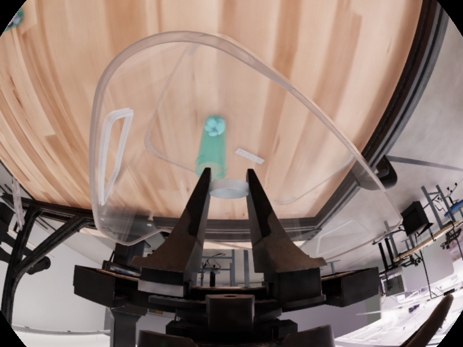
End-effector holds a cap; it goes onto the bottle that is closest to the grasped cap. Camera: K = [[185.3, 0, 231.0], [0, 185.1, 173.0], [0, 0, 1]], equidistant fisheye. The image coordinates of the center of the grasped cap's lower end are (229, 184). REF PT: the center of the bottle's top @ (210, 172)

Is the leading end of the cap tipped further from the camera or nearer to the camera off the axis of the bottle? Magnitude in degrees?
19° nearer
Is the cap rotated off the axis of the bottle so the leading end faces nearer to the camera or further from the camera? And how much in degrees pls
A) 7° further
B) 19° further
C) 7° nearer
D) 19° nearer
D
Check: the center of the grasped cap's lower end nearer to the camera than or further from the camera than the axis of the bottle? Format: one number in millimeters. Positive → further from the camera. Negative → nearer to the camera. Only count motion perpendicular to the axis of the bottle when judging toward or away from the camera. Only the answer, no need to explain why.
-1.0
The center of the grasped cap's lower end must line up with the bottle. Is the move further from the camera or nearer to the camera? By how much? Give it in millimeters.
1.0 mm further
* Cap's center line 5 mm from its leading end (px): (228, 192)
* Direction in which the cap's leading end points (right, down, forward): [0.01, -0.93, 0.37]
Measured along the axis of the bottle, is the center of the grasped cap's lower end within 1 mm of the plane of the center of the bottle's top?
No
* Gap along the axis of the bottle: 11.1 mm
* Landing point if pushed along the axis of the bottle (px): (228, 172)
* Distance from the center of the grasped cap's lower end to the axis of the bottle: 12.9 mm
